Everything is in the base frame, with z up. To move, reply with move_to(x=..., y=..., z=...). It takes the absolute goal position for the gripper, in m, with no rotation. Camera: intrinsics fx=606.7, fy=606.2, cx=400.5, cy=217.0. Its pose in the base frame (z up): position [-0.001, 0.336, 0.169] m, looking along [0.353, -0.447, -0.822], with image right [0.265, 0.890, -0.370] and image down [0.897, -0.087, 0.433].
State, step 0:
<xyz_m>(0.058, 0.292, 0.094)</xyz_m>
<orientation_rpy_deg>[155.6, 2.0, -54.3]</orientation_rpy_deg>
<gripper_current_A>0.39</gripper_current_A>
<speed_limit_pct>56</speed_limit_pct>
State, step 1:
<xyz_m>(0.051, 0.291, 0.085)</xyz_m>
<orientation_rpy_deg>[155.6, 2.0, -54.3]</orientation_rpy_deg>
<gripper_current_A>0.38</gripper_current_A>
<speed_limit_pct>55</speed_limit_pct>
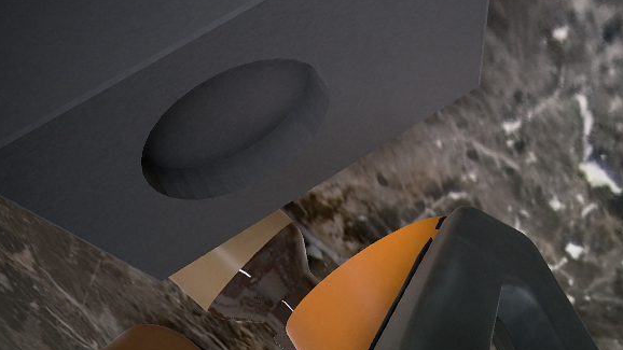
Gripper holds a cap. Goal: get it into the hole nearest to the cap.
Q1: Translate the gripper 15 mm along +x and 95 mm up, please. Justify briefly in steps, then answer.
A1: Now at (0.051, 0.291, 0.085)
Move by (0.015, 0.000, 0.095)
x: 0.051 + 0.015 = 0.066
y: 0.291 + 0.000 = 0.291
z: 0.085 + 0.095 = 0.180
=> move_to(x=0.066, y=0.291, z=0.180)

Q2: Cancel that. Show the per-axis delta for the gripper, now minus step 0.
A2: (-0.007, -0.001, -0.009)

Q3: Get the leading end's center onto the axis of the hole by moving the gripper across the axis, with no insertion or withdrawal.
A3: move_to(x=0.052, y=0.287, z=0.089)
